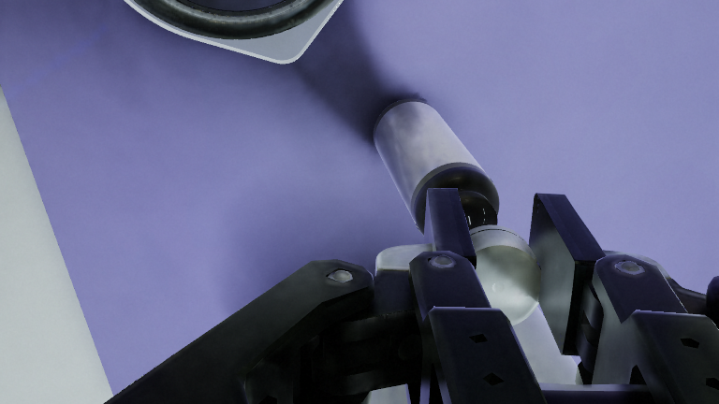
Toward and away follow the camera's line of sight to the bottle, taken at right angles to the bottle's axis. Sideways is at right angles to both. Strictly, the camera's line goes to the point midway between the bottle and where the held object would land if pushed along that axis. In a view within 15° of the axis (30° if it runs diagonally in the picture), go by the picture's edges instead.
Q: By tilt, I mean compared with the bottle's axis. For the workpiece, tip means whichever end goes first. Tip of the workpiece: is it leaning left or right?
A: Right.

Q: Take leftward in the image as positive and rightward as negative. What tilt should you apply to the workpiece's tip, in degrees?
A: 4°

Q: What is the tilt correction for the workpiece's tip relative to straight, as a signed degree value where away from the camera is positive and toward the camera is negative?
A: -15°

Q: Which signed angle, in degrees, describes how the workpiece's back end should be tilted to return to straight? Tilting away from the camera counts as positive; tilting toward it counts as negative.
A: +15°

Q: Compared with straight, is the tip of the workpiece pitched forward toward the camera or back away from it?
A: The tip is pitched back away from the camera.

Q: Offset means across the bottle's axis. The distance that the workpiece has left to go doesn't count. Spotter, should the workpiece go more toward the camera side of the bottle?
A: Yes

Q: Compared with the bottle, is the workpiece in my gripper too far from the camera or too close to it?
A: It's too far from the camera.
